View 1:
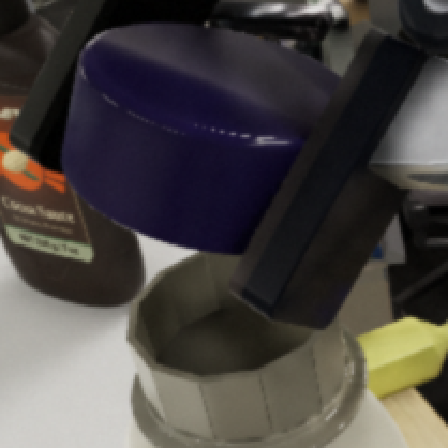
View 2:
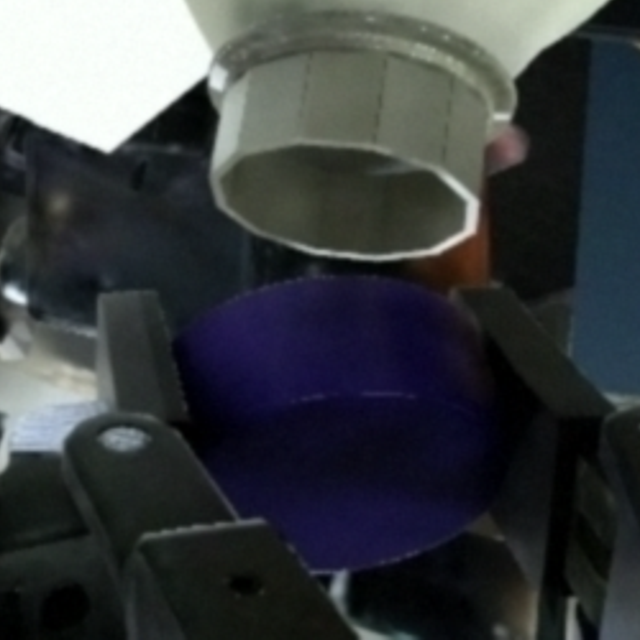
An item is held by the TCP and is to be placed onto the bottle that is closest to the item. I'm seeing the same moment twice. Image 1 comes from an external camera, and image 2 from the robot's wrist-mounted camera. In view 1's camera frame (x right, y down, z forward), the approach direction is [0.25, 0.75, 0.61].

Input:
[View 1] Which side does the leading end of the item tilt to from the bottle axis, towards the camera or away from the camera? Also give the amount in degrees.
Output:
towards, 1 degree
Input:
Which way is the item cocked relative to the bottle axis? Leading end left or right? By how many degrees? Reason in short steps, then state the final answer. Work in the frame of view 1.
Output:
Leading end at [197, 181]
10 mm back along its center line: [212, 120]
If it were straight, that would be at [183, 122]
The difference has a component of 28.8 px right
At about 7.07 px/mm, that's 28.8 / 7.07 = 4.1 mm
Its tail end leans asin(4.1 / 10) = 24° that way, so its leading end points left
Answer: left, 24 degrees
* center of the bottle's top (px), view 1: [229, 306]
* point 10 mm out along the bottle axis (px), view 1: [218, 258]
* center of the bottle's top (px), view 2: [341, 204]
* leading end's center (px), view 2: [311, 376]
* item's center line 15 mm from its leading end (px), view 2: [333, 481]
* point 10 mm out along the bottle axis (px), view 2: [331, 272]
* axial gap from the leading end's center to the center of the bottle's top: 24.4 mm
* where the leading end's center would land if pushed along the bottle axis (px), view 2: [337, 203]
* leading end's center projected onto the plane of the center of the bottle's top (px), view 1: [228, 305]
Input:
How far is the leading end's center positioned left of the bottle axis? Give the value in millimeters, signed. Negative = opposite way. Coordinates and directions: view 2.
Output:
0.4
